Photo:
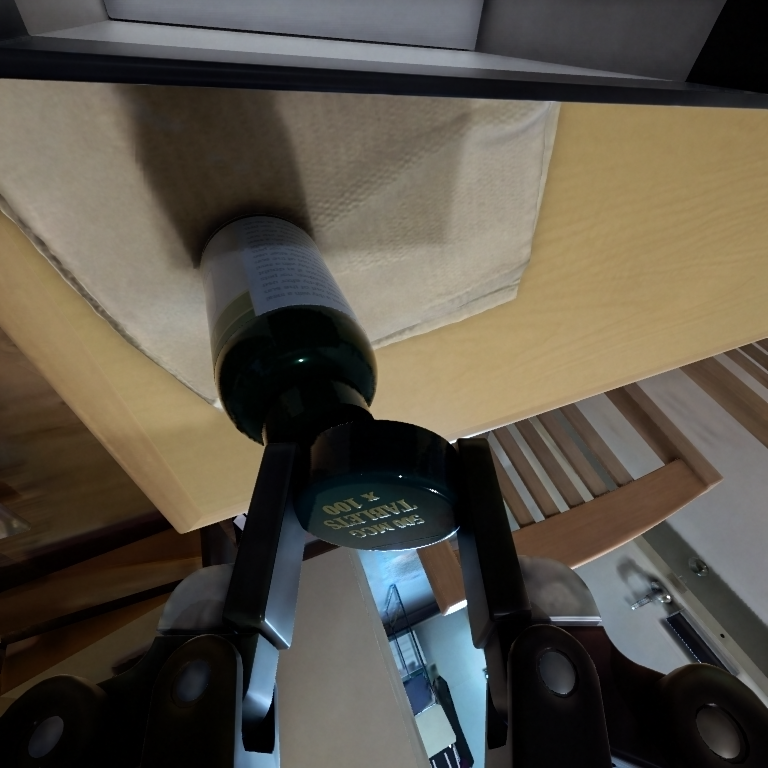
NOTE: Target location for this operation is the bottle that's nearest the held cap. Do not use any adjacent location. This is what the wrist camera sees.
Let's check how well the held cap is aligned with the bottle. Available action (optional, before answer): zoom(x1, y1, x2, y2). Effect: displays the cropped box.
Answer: zoom(190, 280, 530, 620)
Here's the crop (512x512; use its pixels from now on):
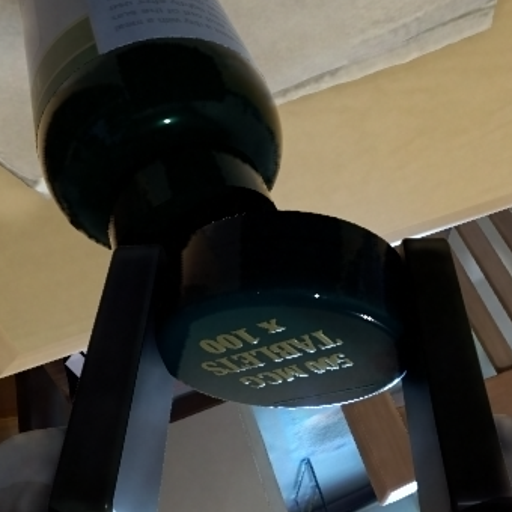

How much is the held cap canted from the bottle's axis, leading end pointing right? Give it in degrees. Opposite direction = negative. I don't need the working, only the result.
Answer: 23

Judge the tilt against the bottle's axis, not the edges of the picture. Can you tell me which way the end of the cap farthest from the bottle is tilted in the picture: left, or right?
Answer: Left
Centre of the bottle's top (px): (201, 245)
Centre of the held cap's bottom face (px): (286, 281)
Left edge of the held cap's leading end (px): (173, 288)
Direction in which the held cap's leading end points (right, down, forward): [0.02, -0.72, 0.69]
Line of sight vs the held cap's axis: 59°
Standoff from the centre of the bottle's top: 14.1 mm
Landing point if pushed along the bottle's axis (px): (258, 219)
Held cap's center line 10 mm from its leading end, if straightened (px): (310, 333)
